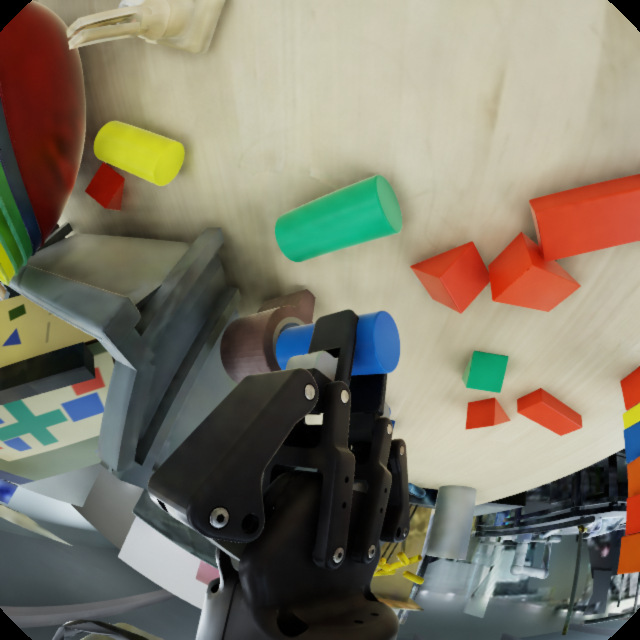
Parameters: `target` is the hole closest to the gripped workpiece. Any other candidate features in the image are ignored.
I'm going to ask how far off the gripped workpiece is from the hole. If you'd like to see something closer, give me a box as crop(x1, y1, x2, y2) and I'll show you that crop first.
crop(190, 270, 410, 490)
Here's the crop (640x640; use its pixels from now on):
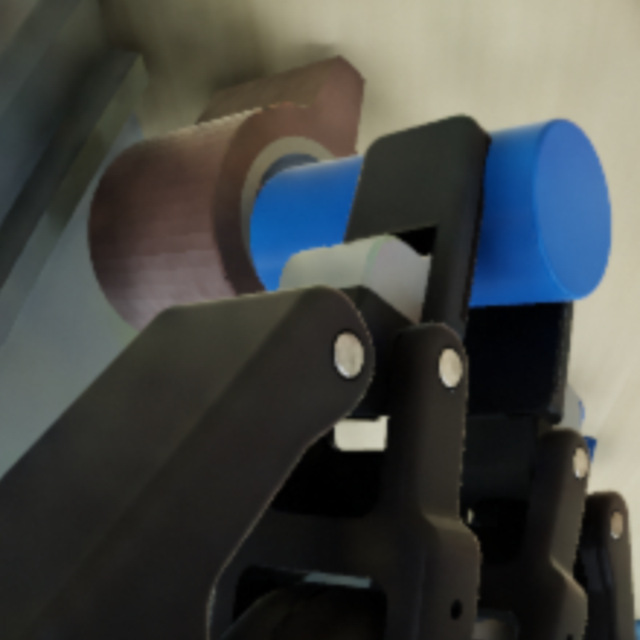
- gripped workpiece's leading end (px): (301, 240)
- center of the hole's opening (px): (304, 222)
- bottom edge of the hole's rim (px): (313, 291)
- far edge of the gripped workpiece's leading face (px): (348, 233)
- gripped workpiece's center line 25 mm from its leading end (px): (400, 229)
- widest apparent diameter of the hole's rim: 140 px
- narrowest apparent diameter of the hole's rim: 95 px
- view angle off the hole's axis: 47°
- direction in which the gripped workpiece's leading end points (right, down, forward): [-0.78, 0.15, 0.61]
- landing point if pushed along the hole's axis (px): (258, 244)
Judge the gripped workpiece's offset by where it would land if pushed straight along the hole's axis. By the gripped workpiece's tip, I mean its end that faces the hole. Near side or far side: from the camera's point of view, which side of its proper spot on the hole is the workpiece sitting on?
Near side
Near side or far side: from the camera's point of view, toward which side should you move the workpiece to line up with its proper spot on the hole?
Far side
